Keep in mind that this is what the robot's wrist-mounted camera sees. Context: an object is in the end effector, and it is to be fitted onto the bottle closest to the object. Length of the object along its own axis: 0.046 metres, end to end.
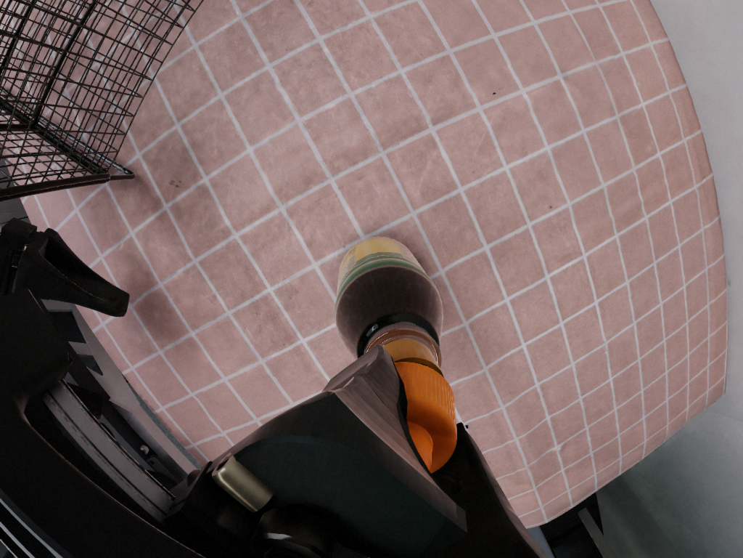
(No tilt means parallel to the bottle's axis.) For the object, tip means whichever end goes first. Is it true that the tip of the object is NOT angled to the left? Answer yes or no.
yes
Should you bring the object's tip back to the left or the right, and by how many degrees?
The left, 10°
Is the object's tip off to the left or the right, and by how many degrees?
The right, 10°
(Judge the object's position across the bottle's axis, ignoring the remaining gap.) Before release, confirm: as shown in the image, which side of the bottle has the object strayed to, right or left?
Left
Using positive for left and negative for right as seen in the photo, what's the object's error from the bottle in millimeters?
+3 mm
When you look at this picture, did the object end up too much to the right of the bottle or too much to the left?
left
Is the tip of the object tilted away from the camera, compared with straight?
Yes
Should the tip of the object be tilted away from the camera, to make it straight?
No
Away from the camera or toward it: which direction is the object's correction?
Away from the camera.
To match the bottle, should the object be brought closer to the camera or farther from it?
Farther
